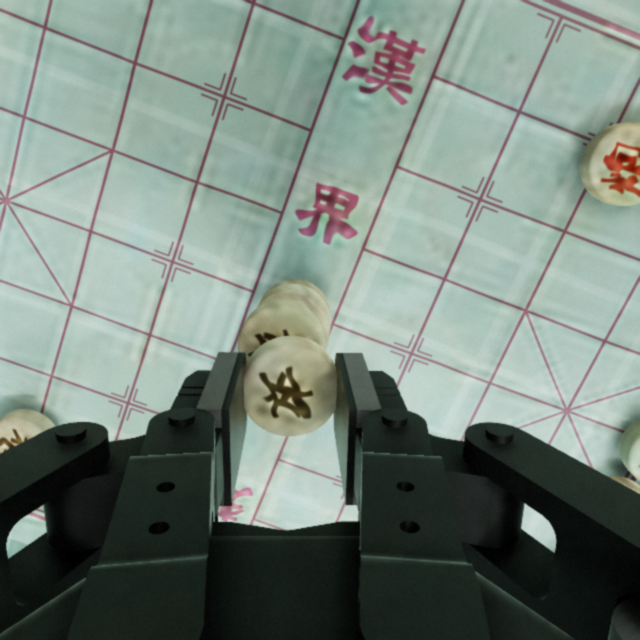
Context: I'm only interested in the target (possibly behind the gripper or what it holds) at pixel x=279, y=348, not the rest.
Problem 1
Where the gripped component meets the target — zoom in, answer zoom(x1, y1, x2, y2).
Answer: zoom(180, 250, 400, 470)
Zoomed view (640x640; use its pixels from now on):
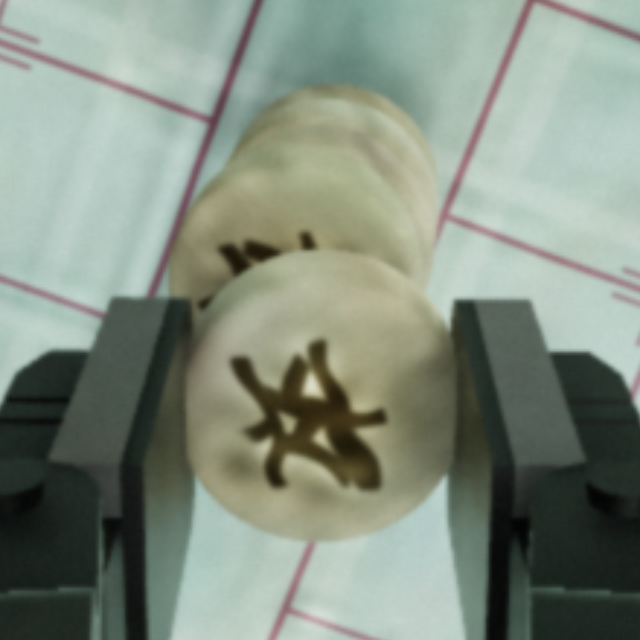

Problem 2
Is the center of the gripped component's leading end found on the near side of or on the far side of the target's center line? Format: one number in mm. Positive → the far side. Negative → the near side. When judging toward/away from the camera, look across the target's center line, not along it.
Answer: 2

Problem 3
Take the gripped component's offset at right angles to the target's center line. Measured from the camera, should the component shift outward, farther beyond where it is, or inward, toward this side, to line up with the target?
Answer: Inward

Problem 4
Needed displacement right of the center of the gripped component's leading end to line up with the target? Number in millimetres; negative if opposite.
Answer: -5

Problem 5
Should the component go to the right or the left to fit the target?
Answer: It should go to the left.

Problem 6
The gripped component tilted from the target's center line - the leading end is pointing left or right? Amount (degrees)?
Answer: 5° left

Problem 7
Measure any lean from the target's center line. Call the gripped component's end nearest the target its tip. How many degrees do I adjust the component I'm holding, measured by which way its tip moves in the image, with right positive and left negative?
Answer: 5°
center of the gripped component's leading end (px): [321, 373]
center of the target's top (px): [290, 287]
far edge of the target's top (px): [256, 399]
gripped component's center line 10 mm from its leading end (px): [321, 419]
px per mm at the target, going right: 10.1
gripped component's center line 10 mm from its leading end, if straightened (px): [310, 417]
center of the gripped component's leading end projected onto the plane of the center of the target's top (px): [335, 321]
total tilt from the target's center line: 5°
